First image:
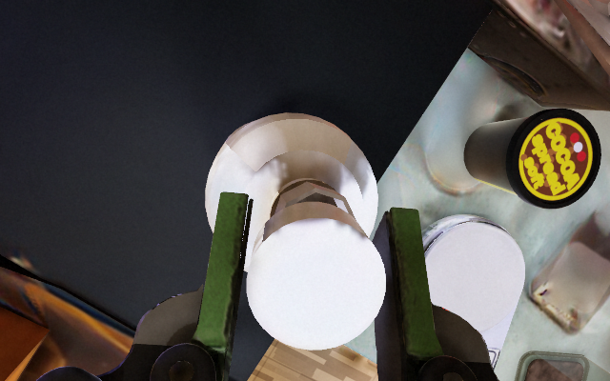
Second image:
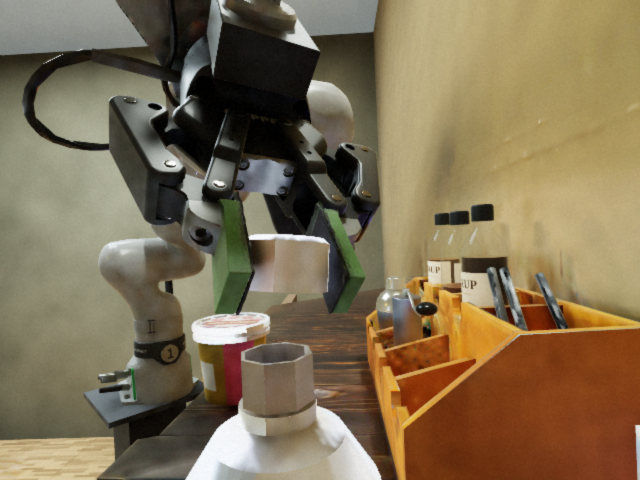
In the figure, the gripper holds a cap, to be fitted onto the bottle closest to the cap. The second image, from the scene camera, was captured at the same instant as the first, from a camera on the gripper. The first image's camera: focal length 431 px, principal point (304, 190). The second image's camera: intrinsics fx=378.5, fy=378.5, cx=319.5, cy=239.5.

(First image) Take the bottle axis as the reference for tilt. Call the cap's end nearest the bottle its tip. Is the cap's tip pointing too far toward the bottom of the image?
No

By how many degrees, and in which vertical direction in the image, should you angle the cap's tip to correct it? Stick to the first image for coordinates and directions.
2° down

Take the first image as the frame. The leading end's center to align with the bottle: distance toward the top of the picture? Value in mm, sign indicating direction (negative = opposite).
3.1

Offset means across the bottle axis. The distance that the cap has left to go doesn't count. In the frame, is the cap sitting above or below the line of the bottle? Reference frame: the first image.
Below

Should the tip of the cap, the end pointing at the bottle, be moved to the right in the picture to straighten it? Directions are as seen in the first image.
No

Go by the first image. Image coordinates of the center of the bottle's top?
(317, 229)

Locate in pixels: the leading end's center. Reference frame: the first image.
(311, 259)

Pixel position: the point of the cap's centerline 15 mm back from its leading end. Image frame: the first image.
(315, 280)

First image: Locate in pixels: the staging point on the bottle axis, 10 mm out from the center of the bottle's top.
(324, 237)

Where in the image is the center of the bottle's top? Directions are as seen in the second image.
(276, 352)

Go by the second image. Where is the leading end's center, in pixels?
(285, 290)

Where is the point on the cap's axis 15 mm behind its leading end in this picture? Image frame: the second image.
(286, 251)

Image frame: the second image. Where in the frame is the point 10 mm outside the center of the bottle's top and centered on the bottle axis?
(275, 325)

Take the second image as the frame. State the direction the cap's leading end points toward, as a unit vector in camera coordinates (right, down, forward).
[-0.04, 1.00, -0.08]

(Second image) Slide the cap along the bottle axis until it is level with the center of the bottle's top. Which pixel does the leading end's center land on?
(287, 347)

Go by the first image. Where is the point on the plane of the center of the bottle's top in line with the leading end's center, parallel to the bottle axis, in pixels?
(299, 239)
